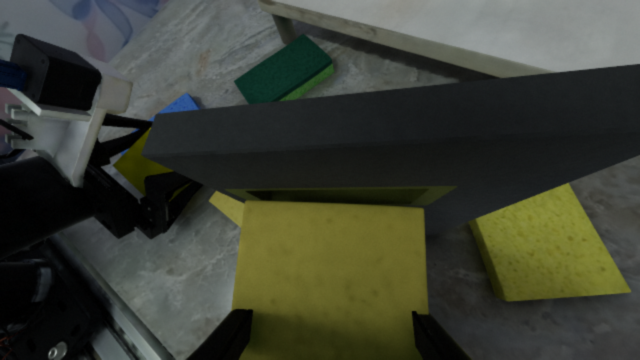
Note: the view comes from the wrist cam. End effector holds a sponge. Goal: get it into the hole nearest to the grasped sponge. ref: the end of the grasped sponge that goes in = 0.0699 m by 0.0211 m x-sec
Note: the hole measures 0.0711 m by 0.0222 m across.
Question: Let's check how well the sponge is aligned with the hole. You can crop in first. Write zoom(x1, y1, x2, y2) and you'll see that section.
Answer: zoom(160, 40, 480, 360)
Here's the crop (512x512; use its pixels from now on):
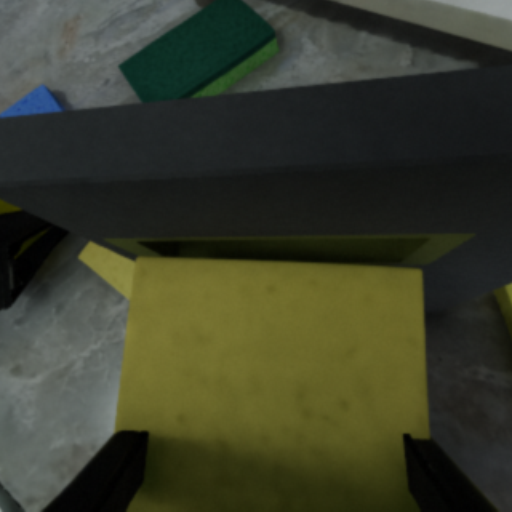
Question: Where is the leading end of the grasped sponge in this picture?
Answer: [275, 266]
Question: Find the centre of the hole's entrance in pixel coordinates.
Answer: [276, 252]
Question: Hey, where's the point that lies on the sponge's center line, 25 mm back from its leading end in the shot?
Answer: [272, 365]
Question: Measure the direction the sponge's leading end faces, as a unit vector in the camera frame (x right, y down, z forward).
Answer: [0.04, -0.96, 0.27]
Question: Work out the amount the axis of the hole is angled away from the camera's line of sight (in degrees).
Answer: 75
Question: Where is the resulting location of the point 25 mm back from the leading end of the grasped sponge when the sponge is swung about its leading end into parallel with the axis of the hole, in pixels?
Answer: [272, 365]
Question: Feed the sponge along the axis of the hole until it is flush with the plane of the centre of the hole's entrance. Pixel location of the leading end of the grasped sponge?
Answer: [275, 254]
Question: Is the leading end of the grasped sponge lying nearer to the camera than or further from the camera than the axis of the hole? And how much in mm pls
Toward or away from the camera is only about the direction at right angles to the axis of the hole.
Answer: 2.7 mm further
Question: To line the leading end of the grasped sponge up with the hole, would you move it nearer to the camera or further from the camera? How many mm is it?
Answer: 2.7 mm nearer
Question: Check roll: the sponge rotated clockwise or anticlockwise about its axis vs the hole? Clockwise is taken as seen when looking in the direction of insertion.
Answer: clockwise
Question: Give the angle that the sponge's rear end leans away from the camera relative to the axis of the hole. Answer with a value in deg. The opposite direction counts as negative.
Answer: 4
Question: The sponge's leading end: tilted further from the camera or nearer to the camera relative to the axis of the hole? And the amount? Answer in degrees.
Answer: 4° nearer
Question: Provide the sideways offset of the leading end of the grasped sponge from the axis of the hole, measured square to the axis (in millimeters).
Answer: 2.7
